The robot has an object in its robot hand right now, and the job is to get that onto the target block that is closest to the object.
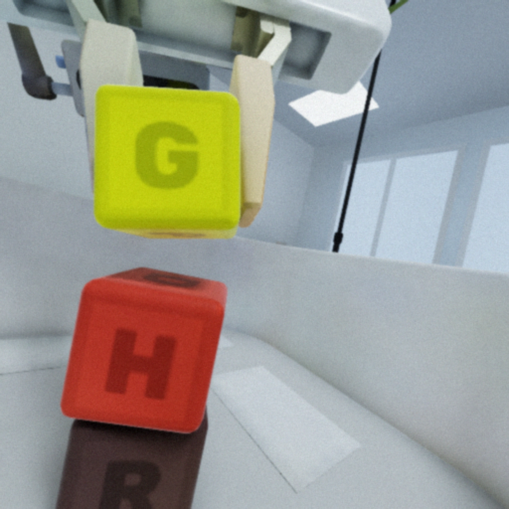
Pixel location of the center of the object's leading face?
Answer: x=181, y=235

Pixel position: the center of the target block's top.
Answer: x=172, y=280

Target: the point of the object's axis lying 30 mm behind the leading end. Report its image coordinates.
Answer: x=181, y=136

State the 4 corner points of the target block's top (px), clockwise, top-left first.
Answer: x=84, y=277, x=139, y=265, x=226, y=281, x=222, y=303

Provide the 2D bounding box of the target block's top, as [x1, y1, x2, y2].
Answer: [84, 265, 226, 303]

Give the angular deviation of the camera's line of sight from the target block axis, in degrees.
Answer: 79 degrees

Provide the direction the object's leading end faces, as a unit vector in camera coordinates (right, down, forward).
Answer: [0.00, 1.00, -0.01]

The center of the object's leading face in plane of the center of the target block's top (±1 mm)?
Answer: no

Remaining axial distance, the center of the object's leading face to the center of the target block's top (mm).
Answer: 13.9 mm

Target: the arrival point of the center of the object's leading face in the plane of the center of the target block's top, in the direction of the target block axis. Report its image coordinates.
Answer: x=172, y=280

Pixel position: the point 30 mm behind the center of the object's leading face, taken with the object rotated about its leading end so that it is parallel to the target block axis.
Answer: x=200, y=136

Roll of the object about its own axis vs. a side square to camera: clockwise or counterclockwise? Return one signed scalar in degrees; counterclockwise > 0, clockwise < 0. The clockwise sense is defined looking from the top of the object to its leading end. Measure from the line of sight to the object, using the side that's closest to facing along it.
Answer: -11

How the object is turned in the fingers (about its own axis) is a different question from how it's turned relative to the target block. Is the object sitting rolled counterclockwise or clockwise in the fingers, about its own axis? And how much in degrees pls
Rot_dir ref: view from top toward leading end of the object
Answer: clockwise, 10 degrees

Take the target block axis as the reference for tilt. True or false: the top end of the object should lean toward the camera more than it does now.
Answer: True

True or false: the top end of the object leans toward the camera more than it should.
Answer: False

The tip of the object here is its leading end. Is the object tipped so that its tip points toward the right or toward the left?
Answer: Its tip points toward the right.

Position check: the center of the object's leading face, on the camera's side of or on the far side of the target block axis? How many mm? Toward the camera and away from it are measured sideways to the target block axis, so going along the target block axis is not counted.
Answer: far side, 0.1 mm
